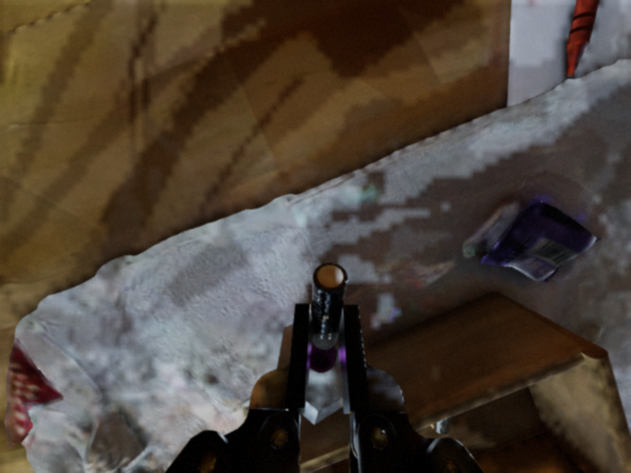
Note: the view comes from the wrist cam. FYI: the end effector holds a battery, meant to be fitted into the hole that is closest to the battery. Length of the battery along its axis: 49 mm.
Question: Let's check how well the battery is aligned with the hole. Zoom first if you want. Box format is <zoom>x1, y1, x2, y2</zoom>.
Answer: <zoom>250, 260, 390, 400</zoom>
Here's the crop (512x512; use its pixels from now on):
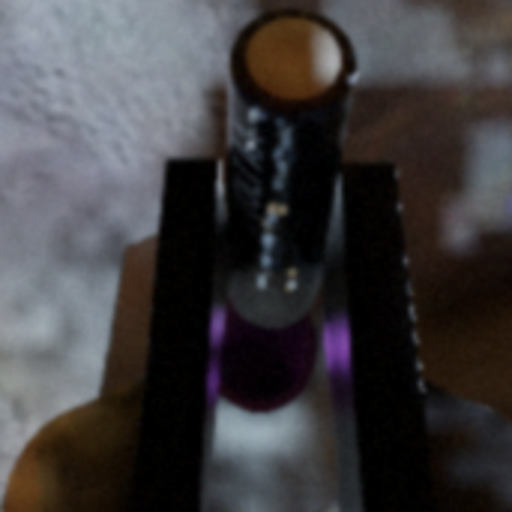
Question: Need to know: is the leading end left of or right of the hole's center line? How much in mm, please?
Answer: 0.1 mm right
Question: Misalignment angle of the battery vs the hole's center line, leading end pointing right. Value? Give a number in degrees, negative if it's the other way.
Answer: 1
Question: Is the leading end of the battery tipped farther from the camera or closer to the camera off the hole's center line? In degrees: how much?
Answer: 1° farther
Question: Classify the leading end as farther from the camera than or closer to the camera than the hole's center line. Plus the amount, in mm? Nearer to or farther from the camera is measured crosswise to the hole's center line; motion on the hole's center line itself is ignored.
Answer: 1.8 mm farther
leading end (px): [271, 281]
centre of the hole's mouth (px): [258, 341]
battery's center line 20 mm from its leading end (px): [283, 209]
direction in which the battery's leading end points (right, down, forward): [-0.05, 0.75, 0.66]
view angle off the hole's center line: 22°
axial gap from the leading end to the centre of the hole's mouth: 16.5 mm
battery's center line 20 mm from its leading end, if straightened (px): [286, 207]
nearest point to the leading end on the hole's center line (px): [267, 293]
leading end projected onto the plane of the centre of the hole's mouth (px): [261, 330]
